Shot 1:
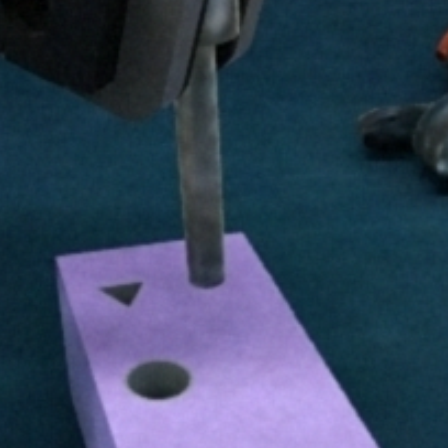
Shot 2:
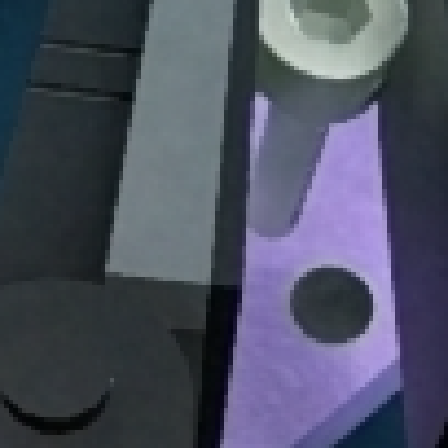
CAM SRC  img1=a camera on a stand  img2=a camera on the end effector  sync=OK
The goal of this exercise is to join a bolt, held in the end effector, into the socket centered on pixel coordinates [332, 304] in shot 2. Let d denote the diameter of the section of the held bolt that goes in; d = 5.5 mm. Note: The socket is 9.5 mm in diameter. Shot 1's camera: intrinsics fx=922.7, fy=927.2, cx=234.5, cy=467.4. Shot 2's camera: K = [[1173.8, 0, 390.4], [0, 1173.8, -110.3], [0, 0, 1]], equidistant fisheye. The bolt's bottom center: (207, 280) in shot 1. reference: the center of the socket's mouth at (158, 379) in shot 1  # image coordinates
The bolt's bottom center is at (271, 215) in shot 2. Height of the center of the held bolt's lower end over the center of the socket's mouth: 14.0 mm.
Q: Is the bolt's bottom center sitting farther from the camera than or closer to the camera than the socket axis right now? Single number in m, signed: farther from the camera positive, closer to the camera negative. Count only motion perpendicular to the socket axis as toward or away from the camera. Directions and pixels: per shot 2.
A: 0.0015
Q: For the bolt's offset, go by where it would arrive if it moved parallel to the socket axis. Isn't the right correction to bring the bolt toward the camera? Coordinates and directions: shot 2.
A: Yes
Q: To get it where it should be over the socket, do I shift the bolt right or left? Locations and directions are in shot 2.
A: right
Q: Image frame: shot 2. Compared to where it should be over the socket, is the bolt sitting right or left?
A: left
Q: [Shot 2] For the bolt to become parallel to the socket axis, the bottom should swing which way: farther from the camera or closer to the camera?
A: Closer
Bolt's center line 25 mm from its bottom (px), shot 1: (196, 109)
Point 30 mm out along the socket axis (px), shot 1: (151, 196)
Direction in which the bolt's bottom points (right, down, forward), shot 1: [0.04, 0.76, 0.65]
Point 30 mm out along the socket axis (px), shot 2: (381, 187)
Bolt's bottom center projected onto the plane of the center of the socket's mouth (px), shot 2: (258, 267)
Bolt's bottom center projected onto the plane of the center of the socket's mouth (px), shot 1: (206, 358)
